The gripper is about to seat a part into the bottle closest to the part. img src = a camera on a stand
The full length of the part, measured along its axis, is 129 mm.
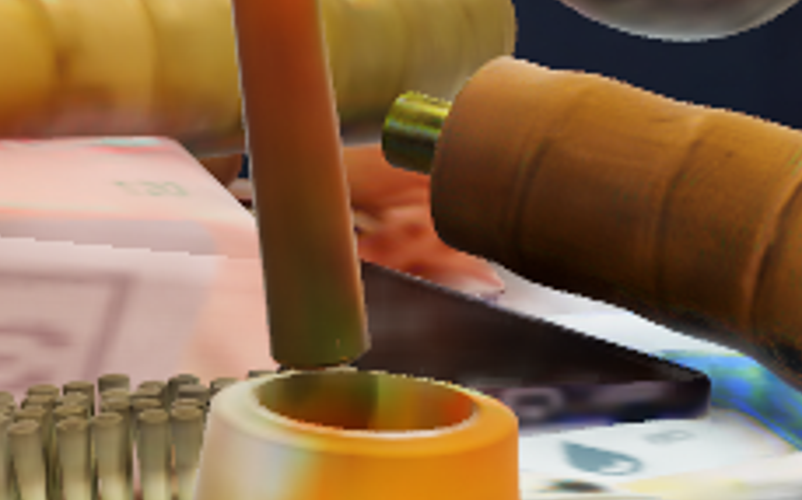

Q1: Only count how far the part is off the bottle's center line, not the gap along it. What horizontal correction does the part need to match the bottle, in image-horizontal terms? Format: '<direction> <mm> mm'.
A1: right 3.3 mm
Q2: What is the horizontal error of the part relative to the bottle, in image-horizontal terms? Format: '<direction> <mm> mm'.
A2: left 3.3 mm
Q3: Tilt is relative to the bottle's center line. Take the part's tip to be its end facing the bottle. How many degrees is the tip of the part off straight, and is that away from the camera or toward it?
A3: 4°, toward the camera
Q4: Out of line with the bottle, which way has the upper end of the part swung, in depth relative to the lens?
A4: Away from the lens
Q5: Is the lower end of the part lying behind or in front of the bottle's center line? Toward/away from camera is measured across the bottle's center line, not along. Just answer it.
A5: Behind
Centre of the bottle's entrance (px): (365, 401)
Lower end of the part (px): (320, 363)
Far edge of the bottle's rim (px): (367, 371)
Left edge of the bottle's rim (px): (256, 393)
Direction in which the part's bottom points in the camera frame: [0.05, 0.99, 0.16]
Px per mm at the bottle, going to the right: 14.9
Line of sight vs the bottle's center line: 74 deg
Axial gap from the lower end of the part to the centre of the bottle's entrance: 1.2 mm
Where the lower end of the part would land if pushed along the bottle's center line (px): (319, 380)
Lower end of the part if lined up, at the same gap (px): (367, 383)
